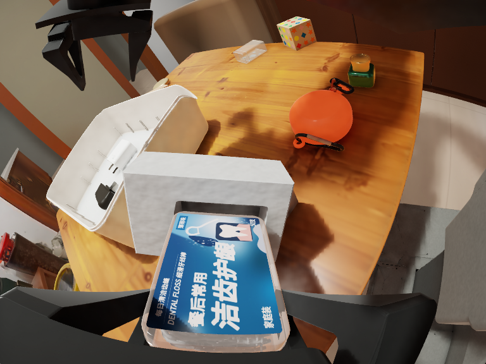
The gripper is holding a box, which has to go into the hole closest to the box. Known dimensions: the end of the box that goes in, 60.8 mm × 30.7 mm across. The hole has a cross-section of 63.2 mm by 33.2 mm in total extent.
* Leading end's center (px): [217, 230]
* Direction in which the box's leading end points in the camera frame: [-0.07, -0.43, 0.90]
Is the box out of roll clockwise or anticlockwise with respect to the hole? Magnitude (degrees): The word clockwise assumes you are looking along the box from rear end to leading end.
0°
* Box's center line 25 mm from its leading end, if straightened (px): [216, 255]
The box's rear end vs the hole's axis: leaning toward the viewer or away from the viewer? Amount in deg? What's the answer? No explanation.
0°
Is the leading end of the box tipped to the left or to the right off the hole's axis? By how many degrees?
0°
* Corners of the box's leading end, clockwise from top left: [180, 209], [257, 214], [251, 248], [181, 244]
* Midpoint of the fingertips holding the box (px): [216, 302]
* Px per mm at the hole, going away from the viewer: 1.2
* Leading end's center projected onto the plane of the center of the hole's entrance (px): [217, 229]
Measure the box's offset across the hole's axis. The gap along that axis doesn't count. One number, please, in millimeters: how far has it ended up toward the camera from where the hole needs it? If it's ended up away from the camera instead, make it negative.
-4 mm
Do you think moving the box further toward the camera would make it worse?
No
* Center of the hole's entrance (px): [220, 224]
